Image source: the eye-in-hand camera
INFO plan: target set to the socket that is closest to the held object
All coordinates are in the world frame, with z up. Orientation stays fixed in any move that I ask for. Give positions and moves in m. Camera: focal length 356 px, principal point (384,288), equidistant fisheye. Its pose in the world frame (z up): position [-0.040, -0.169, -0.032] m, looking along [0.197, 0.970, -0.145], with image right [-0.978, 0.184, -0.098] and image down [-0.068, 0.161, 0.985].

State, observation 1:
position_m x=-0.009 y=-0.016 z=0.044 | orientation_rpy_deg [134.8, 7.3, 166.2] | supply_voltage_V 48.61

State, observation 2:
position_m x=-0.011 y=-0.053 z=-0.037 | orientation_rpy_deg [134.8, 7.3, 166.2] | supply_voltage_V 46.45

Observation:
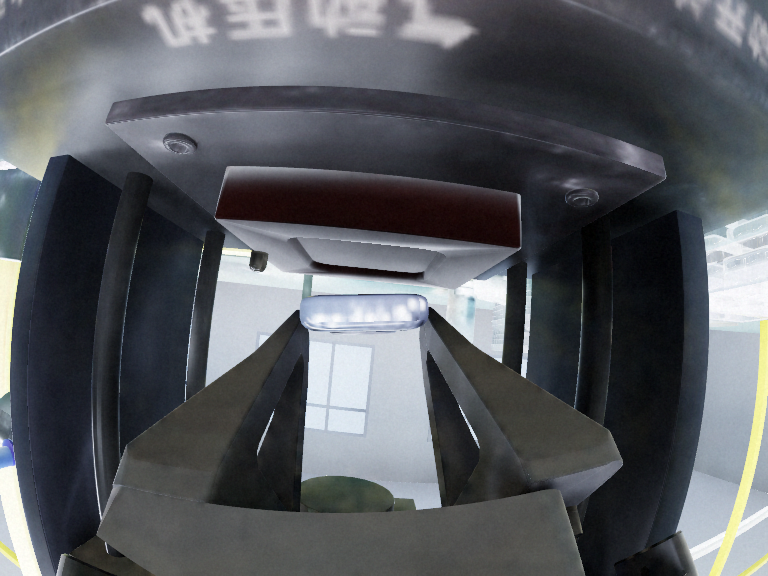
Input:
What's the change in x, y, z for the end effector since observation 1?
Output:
x=-0.002 y=-0.037 z=-0.081
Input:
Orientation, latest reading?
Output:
[134.8, 7.3, 166.2]
